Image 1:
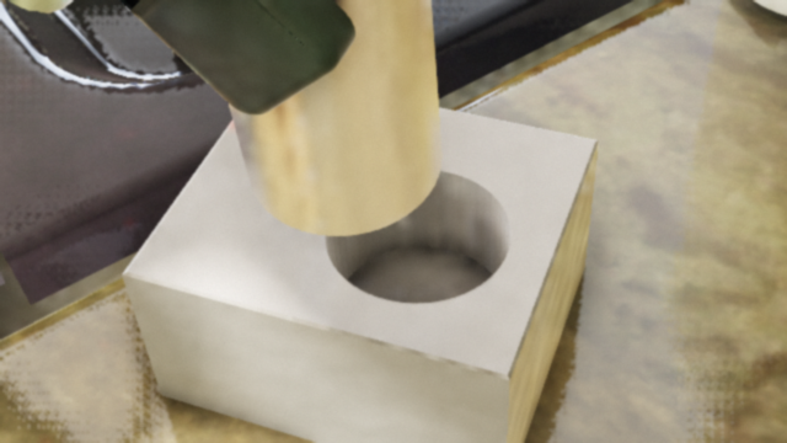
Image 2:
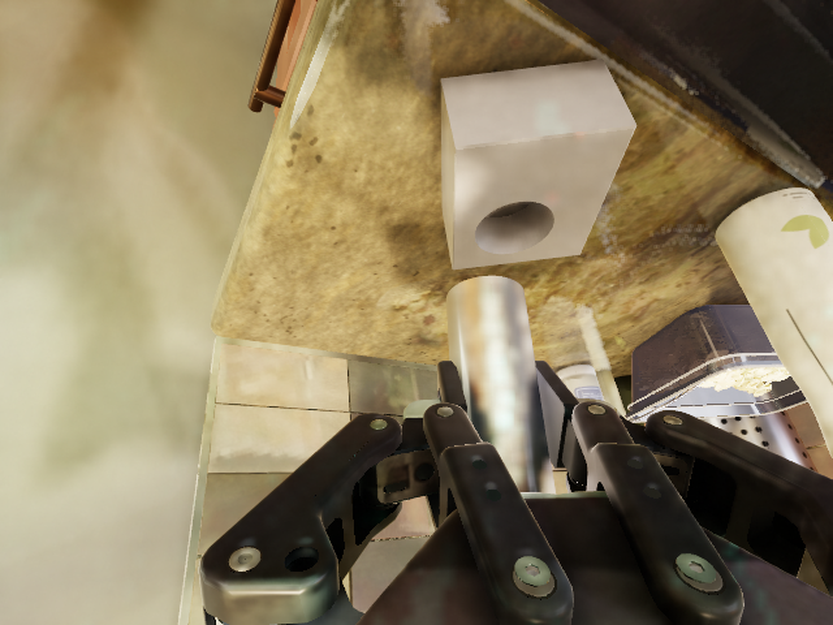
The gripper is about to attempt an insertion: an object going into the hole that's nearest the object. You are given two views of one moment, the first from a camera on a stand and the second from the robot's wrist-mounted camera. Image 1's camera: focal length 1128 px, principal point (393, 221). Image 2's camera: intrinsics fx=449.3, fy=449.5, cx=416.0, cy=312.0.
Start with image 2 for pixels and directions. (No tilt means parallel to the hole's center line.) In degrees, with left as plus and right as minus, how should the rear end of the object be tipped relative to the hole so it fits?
-5°

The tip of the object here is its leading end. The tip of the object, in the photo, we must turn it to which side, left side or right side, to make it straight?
left

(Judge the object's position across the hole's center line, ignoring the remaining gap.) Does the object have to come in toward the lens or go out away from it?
out

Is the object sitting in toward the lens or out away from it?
in

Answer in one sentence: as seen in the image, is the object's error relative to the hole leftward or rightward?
Its error is leftward.

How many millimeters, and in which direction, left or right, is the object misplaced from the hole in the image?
18 mm, left

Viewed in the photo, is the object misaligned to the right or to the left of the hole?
Left
